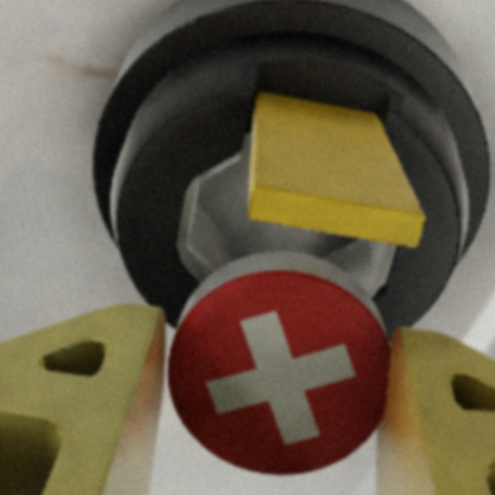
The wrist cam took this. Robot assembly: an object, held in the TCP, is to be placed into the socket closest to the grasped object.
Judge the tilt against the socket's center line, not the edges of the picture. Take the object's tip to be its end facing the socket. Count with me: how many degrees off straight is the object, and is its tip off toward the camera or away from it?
20 degrees, away from the camera.
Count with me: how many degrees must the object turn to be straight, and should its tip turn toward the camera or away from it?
20 degrees, toward the camera.
